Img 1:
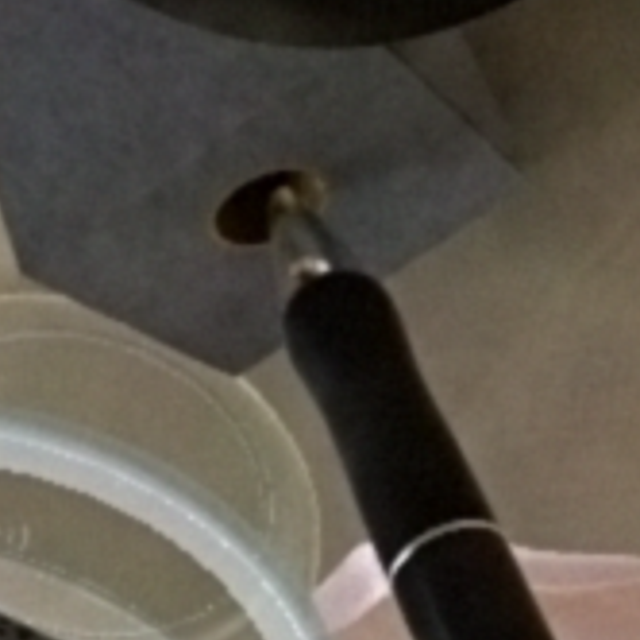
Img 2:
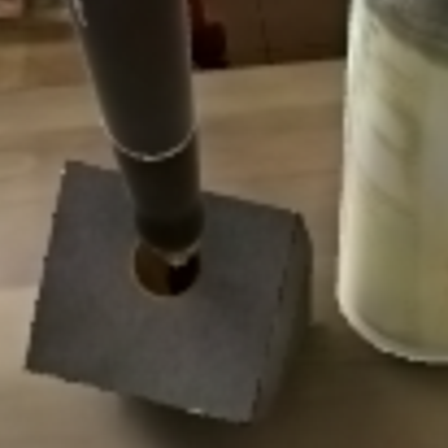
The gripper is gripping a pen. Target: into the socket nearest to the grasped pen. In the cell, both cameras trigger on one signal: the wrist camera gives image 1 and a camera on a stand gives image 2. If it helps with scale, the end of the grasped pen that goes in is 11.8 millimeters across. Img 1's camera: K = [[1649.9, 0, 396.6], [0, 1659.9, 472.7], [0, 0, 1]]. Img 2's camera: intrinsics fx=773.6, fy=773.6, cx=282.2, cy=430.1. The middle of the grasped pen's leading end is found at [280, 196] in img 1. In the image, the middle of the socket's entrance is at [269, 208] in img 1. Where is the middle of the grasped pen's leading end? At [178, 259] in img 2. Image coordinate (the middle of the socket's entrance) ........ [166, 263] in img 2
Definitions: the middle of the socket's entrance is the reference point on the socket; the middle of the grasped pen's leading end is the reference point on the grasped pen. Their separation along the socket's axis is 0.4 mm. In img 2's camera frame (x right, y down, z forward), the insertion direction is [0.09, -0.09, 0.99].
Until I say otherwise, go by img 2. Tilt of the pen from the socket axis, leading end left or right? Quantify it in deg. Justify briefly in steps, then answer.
Leading end at [178, 259]
50 mm back along its center line: [151, 123]
If it were straight, that would be at [85, 205]
The difference has a component of 63.3 px right
At about 8.07 px/mm, that's 63.3 / 8.07 = 7.8 mm
Its back end leans asin(7.8 / 50) = 9° that way, so its leading end points left
=> left, 9 degrees
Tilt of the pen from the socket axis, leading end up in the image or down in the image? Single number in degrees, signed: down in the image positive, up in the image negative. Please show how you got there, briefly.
Leading end at [178, 259]
50 mm back along its center line: [151, 123]
If it were straight, that would be at [85, 205]
The difference has a component of 84.6 px up in the image
At about 8.49 px/mm, that's 84.6 / 8.49 = 10.0 mm
Its back end leans asin(10.0 / 50) = 12° that way, so its leading end points down in the image
=> 12
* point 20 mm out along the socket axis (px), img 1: [333, 360]
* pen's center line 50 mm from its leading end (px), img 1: [440, 545]
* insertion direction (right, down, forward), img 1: [-0.36, -0.84, 0.40]
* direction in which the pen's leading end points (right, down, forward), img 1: [-0.32, -0.71, 0.62]
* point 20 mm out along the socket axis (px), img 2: [136, 248]
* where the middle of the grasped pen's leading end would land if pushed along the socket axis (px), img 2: [178, 259]
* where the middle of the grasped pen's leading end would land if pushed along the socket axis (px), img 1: [279, 193]
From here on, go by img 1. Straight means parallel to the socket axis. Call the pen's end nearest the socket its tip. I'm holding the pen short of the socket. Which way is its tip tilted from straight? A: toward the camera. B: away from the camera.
B
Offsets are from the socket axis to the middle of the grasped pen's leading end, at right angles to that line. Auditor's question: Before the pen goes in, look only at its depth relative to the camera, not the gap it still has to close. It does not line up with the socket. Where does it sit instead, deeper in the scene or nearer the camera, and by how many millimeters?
Nearer the camera, 1.9 mm
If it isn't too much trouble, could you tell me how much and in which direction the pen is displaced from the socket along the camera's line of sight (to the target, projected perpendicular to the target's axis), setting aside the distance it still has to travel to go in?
1.9 mm toward the camera
